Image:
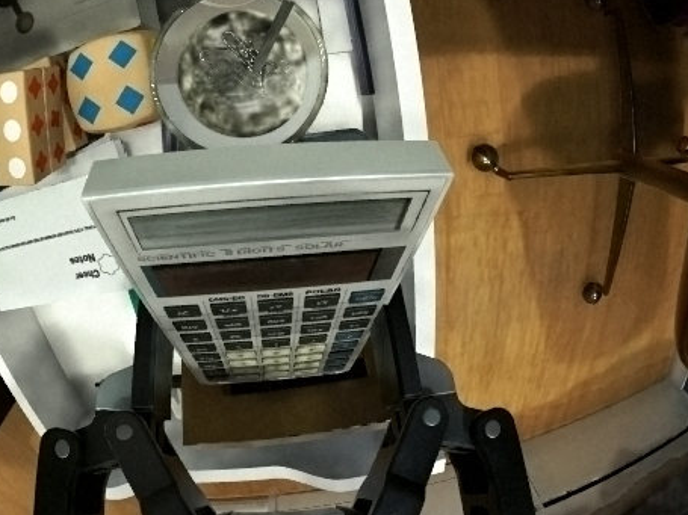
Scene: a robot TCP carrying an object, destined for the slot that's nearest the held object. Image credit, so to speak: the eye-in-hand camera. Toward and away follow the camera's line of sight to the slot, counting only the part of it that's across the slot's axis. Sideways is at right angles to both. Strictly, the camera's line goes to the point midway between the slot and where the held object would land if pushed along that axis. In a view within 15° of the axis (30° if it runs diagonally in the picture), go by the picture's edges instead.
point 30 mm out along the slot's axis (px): [285, 354]
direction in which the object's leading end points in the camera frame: [-0.03, 0.55, 0.83]
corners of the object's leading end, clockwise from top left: [202, 363], [342, 351], [346, 372], [203, 385]
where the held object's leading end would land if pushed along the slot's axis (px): [277, 374]
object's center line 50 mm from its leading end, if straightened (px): [251, 331]
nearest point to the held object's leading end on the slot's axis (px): [291, 367]
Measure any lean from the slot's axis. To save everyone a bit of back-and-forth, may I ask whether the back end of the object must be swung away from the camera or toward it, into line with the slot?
Away
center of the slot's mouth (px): [294, 373]
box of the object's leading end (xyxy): [202, 351, 346, 385]
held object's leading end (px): [274, 369]
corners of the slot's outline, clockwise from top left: [220, 367], [365, 346], [371, 375], [222, 396]
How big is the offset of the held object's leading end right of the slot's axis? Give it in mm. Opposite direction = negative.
-7.6
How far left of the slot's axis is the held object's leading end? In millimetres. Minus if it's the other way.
7.6
